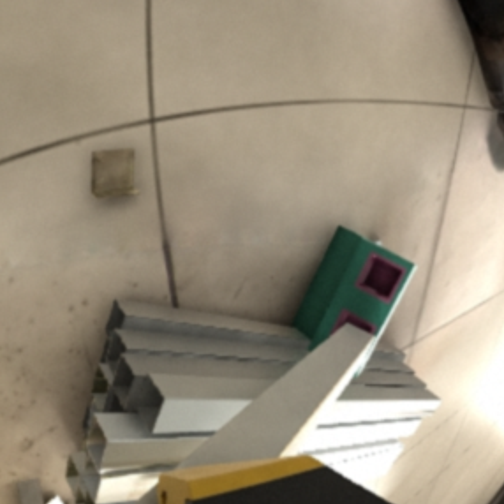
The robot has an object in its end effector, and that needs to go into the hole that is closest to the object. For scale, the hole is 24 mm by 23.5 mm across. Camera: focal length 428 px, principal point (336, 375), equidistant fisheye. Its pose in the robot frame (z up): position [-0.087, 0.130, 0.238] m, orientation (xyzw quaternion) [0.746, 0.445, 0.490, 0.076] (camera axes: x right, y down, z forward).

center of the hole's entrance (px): (351, 334)
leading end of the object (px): (354, 342)
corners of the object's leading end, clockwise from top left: (346, 322), (375, 336), (362, 362), (334, 348)
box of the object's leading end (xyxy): [334, 322, 375, 362]
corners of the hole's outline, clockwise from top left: (344, 312), (372, 328), (358, 355), (330, 339)
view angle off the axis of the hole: 16°
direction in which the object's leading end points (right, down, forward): [0.25, -0.31, 0.92]
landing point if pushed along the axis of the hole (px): (358, 340)
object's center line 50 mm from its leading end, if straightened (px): (336, 355)
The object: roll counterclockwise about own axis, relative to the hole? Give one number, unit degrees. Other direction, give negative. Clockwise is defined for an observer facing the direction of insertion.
2
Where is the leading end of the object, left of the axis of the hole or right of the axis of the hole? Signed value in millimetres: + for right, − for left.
5.0
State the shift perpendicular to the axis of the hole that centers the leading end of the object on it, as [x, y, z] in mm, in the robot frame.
[-3.2, -0.7, -5.9]
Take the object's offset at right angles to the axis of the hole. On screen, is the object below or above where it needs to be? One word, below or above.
below
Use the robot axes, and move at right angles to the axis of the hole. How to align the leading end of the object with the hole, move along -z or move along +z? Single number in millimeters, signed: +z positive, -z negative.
-5.9
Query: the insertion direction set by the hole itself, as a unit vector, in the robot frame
[0.64, 0.64, -0.43]
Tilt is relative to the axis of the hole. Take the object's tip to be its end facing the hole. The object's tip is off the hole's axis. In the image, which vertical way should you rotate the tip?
Down
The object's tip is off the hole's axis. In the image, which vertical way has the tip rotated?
Up
